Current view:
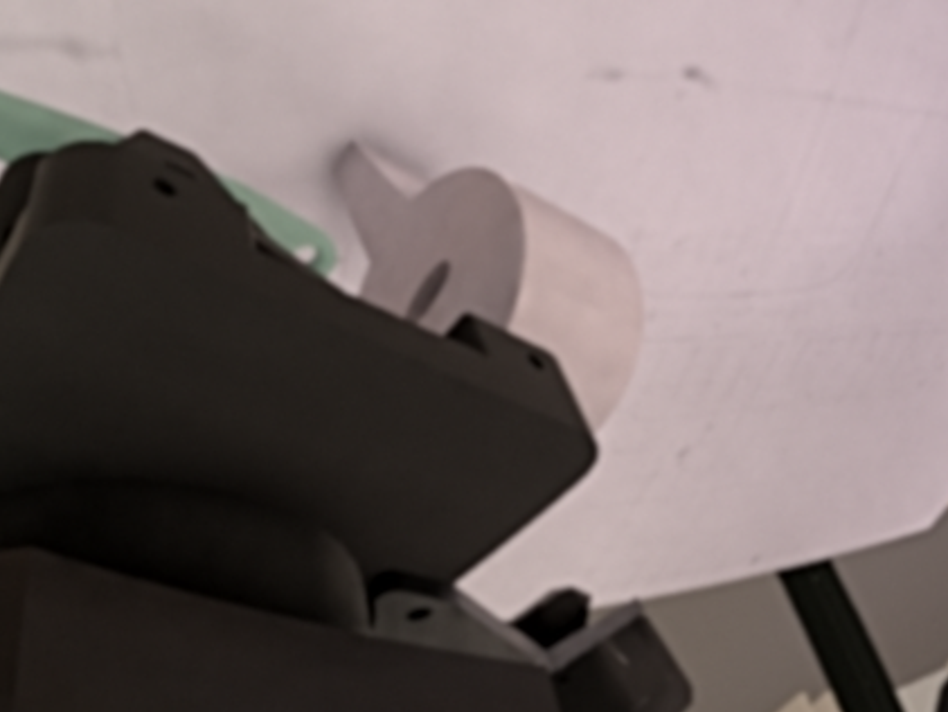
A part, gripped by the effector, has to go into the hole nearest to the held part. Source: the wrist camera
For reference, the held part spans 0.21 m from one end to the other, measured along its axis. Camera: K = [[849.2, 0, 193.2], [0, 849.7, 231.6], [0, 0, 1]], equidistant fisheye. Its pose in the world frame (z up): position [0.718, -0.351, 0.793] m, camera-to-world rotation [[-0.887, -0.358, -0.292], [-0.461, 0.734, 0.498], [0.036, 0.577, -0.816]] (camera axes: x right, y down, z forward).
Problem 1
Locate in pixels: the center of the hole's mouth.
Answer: (427, 293)
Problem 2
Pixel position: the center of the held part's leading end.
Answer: (333, 267)
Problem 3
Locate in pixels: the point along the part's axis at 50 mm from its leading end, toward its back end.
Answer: (135, 182)
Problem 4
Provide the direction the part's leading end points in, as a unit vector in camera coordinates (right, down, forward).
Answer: [0.88, 0.37, 0.29]
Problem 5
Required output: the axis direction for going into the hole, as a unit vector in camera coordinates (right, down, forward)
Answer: [0.89, 0.36, 0.29]
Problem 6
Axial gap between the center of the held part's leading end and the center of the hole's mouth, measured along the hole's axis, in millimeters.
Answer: 29.3 mm
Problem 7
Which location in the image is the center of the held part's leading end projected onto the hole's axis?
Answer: (330, 252)
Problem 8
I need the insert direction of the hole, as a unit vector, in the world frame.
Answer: [-1.00, 0.00, 0.00]
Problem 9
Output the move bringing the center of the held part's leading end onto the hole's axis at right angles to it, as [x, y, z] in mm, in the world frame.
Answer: [0.0, -0.3, -5.5]
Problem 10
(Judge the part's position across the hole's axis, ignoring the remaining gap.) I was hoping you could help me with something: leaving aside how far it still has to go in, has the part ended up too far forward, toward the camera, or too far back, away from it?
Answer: forward
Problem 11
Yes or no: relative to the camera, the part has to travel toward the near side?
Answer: No
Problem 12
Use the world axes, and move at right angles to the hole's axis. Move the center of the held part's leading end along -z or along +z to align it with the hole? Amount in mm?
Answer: -z, 5.5 mm
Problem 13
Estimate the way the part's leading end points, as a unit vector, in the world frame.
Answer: [-1.00, 0.01, 0.01]
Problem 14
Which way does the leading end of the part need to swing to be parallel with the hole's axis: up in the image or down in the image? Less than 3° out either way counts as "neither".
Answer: neither
